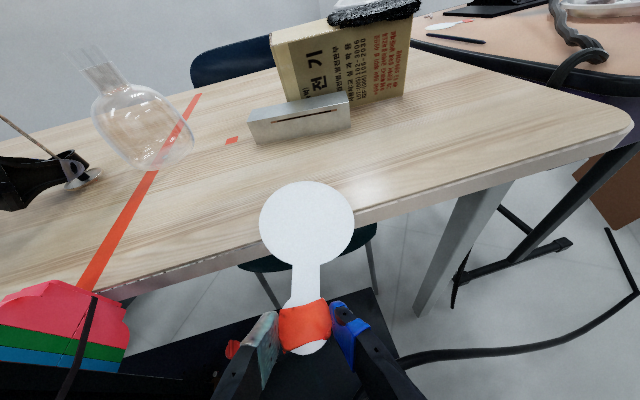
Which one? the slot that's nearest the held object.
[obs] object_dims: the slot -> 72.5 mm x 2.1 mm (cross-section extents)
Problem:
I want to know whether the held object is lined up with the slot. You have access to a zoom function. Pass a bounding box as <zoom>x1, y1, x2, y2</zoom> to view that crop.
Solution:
<zoom>140, 0, 520, 380</zoom>
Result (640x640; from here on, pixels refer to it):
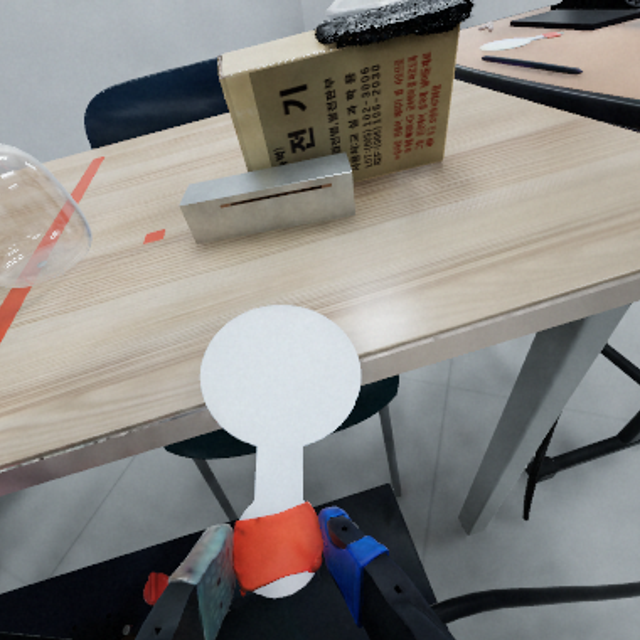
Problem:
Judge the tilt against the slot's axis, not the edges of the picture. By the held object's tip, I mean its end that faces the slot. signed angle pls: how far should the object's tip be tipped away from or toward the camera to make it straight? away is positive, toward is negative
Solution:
+11.5°
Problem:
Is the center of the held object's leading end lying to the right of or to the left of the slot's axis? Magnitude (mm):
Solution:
right, 7.6 mm
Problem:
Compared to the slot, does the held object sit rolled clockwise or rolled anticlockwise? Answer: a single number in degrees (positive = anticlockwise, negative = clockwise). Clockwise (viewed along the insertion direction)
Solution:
-13.2
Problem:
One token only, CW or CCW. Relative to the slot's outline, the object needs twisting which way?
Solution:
CCW
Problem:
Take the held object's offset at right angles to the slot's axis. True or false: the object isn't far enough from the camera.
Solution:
True
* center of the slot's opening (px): (274, 195)
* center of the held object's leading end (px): (283, 305)
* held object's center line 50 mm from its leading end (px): (281, 398)
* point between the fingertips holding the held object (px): (275, 506)
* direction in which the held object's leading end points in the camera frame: [-0.01, -0.84, 0.54]
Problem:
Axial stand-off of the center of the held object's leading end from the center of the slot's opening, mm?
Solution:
Can't tell exactly at this size: roughly 115 to 145 mm. A closer look would help.
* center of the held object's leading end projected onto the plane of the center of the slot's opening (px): (284, 193)
